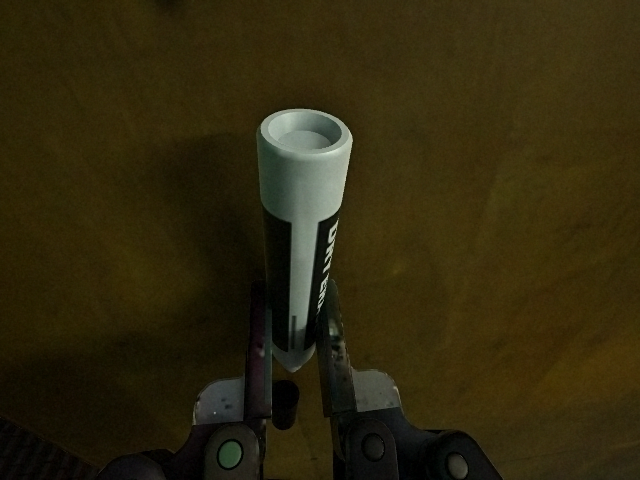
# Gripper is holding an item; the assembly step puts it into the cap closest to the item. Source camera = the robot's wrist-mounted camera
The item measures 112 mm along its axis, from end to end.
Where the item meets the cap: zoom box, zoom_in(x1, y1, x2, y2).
zoom_in(220, 290, 340, 410)
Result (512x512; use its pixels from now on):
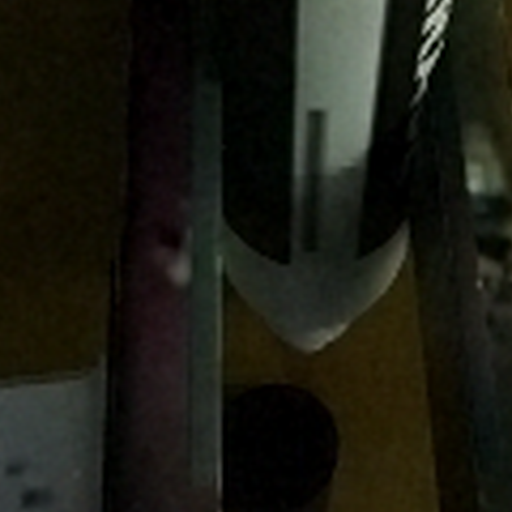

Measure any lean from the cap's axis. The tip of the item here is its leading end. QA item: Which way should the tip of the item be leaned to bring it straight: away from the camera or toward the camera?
The tip should be leaned 8.1° toward the camera.

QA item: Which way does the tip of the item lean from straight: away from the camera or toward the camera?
The tip leans 8.1° away from the camera.

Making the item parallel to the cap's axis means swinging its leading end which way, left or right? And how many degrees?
Left, 0.2 degrees

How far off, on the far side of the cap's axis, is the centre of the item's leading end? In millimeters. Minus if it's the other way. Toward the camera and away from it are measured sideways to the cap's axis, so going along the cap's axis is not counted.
2.5

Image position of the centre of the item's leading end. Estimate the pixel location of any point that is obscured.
(307,327)

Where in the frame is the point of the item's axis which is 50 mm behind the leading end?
(321,79)

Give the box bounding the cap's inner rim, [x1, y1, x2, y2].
[222, 395, 326, 500]

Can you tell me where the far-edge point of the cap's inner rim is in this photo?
(277,394)

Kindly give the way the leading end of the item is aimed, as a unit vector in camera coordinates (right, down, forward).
[-0.09, 0.67, 0.74]

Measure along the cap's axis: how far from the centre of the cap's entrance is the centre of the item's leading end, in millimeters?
21.3 mm

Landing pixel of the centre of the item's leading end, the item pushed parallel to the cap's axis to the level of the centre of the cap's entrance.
(302,423)
